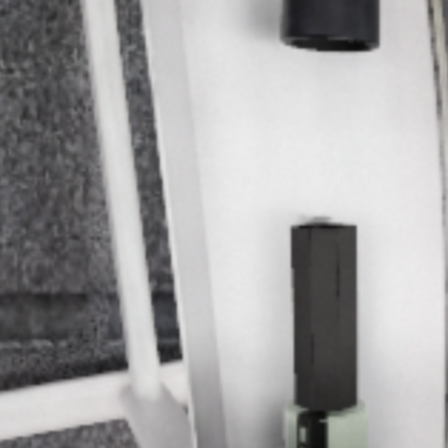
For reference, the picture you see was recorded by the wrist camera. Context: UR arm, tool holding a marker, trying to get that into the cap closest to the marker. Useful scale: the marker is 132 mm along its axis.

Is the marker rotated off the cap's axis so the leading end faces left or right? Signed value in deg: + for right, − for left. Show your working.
Leading end at [323, 225]
30 mm back along its center line: [326, 373]
If it were straight, that would be at [313, 372]
The difference has a component of 12.3 px right
At about 4.87 px/mm, that's 12.3 / 4.87 = 2.5 mm
Its back end leans asin(2.5 / 30) = 5° that way, so its leading end points left
So: -5
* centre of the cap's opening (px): [330, 45]
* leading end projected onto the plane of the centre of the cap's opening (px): [329, 46]
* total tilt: 5°
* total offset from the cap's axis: 2.0 mm
